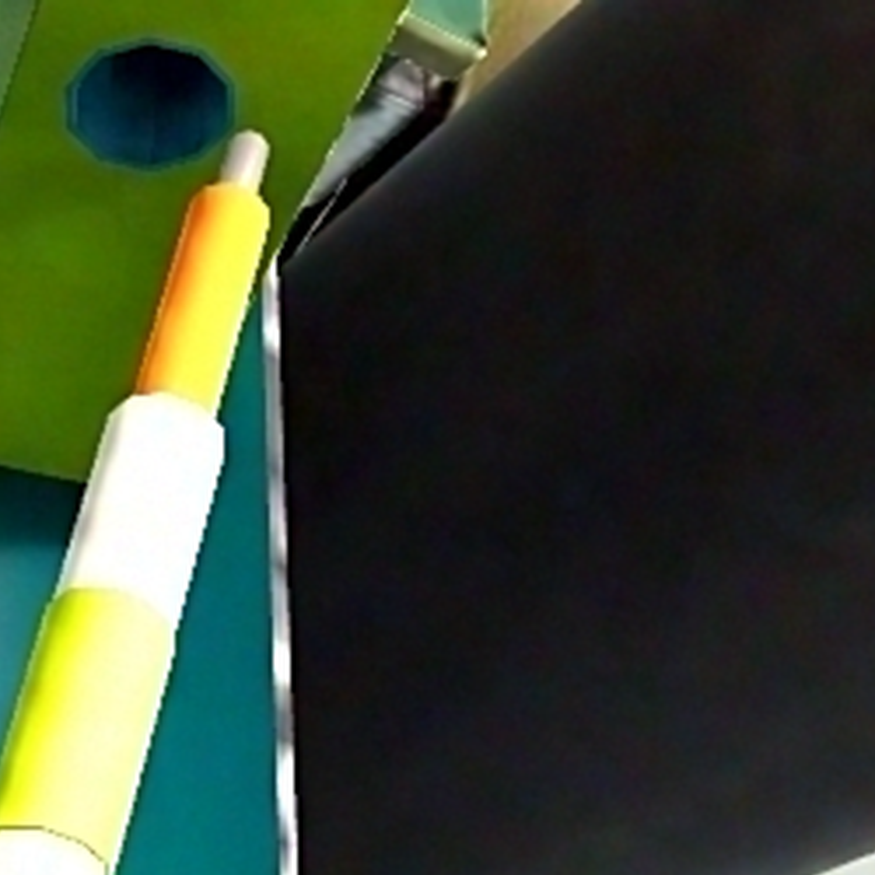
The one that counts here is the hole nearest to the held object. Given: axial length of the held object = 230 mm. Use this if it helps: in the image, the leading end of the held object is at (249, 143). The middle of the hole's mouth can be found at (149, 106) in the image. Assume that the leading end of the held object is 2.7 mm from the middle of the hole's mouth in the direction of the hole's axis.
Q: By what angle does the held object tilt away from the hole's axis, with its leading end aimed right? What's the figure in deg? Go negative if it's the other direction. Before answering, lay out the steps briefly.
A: Leading end at (249, 143)
50 mm back along its center line: (73, 759)
If it were straight, that would be at (209, 800)
The difference has a component of 139.1 px left
At about 17.02 px/mm, that's 139.1 / 17.02 = 8.2 mm
Its tail end leans asin(8.2 / 50) = 9° that way, so its leading end points right
=> +9
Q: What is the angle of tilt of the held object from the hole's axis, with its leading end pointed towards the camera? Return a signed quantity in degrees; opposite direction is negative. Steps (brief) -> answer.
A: If it were straight, the held object would be seen about 47° from end-on
It's seen about 44° from end-on
Its tail end leans 47 - 44 = 3° towards the camera, so its leading end points away from the camera
=> -3
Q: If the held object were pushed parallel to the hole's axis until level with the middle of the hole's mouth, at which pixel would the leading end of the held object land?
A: (251, 112)
